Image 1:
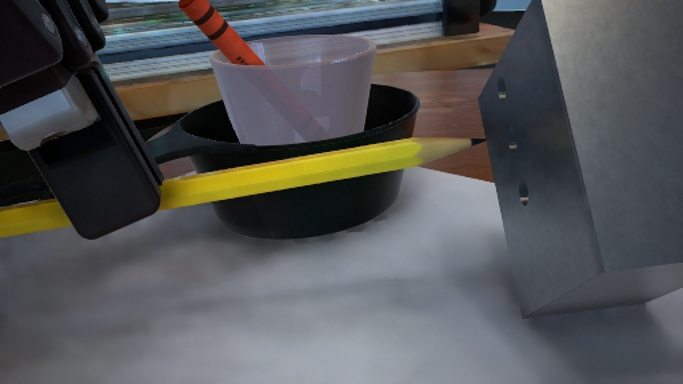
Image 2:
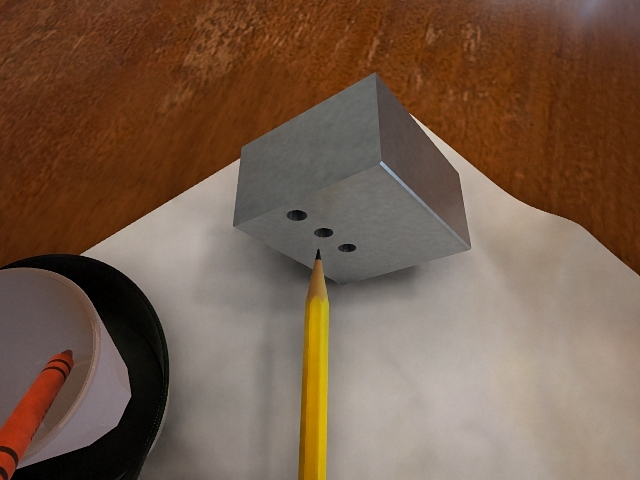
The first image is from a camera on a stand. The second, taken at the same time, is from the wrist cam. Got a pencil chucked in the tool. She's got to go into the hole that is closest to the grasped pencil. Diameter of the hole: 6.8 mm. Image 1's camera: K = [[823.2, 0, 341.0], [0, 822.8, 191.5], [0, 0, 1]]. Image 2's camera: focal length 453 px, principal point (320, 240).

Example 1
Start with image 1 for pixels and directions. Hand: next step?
Tilt the pencil's back end 4° toward the top of the picture and 2° toward the viewer, pivoting on its leading end. Shift the pencil 0.7 mm toward the bottom of the picture and 1.6 mm toward the viewer. Then slide it straight in.
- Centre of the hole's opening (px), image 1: (512, 139)
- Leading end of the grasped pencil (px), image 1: (486, 139)
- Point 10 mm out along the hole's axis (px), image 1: (475, 143)
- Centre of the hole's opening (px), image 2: (323, 232)
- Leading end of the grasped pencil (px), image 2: (318, 248)
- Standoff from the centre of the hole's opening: 6.3 mm
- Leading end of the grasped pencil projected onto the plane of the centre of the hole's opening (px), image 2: (318, 232)
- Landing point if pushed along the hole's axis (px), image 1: (510, 137)

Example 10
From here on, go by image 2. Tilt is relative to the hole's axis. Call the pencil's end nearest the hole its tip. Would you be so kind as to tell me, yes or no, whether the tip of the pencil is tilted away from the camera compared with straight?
No
